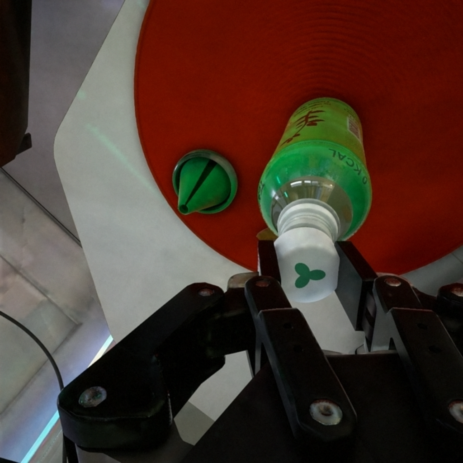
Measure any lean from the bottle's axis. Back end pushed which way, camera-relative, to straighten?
Away from the camera.
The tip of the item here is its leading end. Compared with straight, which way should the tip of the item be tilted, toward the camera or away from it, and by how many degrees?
Toward the camera, 4°
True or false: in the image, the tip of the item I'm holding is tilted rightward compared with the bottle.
False
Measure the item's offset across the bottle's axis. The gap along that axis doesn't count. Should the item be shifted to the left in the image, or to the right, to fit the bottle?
It should be shifted to the right.
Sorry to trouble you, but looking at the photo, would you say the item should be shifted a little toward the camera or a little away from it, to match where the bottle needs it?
away
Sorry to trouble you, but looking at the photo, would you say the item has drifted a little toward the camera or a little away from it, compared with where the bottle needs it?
toward
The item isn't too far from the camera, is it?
No, it isn't.
